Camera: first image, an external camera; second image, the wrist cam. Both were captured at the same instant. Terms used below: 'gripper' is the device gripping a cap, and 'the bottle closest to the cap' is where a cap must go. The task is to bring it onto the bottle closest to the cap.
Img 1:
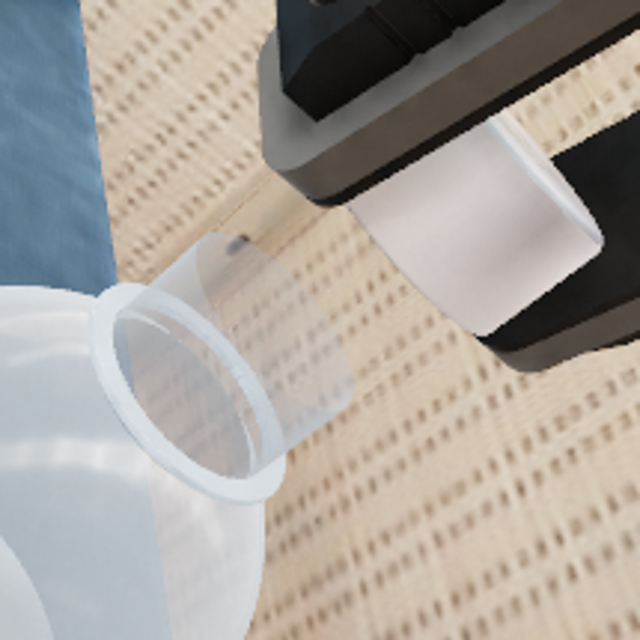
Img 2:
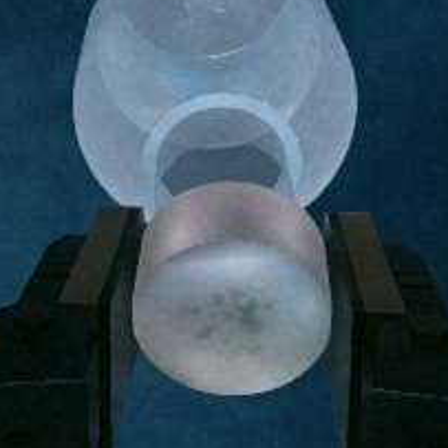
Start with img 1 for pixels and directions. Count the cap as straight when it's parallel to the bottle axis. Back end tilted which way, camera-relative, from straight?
Away from the camera.
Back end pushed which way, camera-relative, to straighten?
Toward the camera.
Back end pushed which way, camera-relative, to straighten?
Toward the camera.
